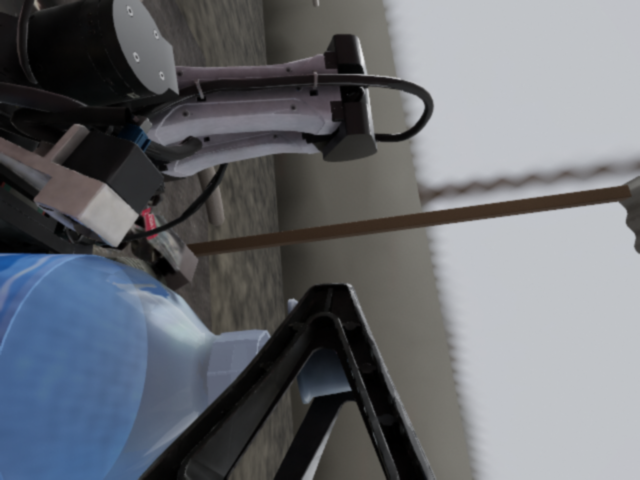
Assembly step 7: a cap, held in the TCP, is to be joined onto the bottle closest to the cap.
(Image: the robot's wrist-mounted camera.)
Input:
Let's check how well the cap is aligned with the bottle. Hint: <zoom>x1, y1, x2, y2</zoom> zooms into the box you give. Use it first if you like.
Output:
<zoom>160, 230, 390, 460</zoom>
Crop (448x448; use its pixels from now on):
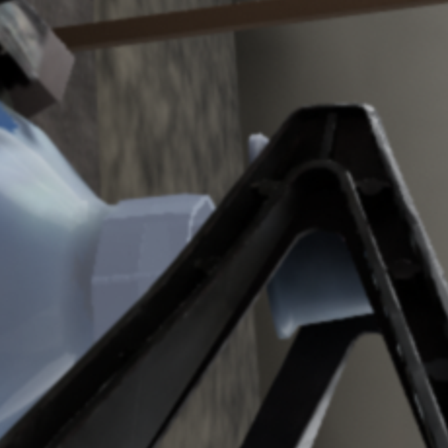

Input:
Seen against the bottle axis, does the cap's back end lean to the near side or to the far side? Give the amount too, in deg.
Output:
Far side, 6°

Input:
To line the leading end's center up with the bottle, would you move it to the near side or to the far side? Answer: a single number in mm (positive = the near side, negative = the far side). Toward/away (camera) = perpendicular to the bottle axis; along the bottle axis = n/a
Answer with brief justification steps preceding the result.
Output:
Leading end at (265, 233), bottle at (210, 272)
Gap along the axis ≈ 12.2 mm
Pushed straight on, it lands at (197, 240)
Its miss has a component of 11.7 px to the near side
Scale that way ≈ 1.53 px/mm
Offset = 11.7 / 1.53 = 7.6 mm
=> -7.6

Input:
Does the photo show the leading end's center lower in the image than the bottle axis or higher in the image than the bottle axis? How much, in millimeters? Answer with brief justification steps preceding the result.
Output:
Leading end at (265, 233), bottle at (210, 272)
Gap along the axis ≈ 12.2 mm
Pushed straight on, it lands at (197, 240)
Its miss has a component of 33.1 px toward the top of the picture
Scale that way ≈ 5.85 px/mm
Offset = 33.1 / 5.85 = 5.7 mm
=> Higher, 5.7 mm

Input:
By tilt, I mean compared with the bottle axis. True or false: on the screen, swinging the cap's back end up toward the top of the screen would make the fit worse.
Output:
True

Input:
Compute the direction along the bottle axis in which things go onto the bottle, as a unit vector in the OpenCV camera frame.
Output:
[-0.99, 0.13, 0.10]
